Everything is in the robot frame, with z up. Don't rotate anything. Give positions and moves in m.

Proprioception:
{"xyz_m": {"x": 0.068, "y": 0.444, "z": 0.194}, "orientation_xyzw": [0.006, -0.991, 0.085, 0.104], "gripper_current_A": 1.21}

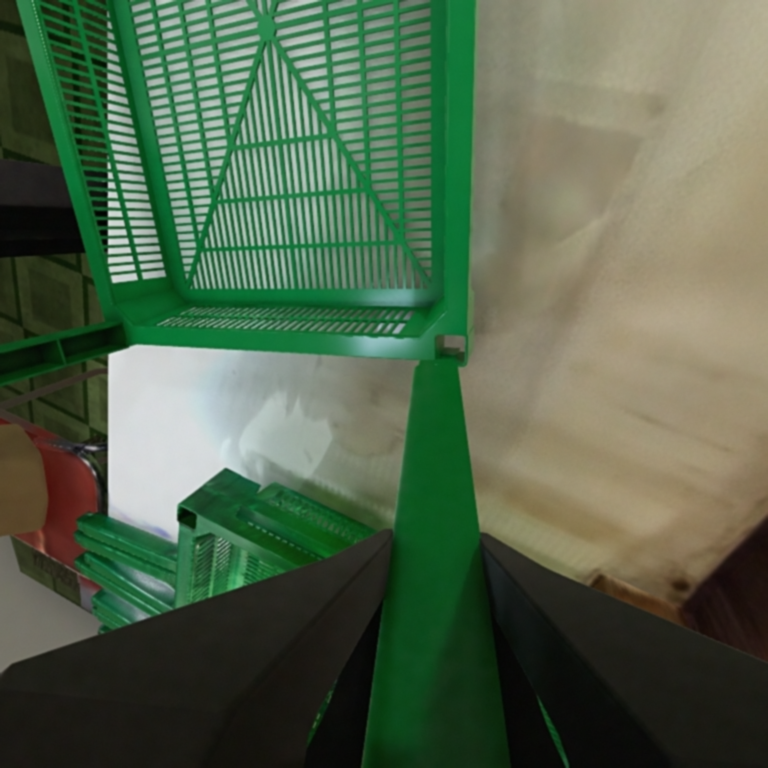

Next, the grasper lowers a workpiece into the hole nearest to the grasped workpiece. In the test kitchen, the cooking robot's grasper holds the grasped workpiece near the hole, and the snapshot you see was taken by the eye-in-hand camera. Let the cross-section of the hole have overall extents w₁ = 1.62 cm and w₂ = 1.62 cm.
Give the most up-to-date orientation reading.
[0.006, -0.991, 0.085, 0.104]
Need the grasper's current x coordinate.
0.068 m
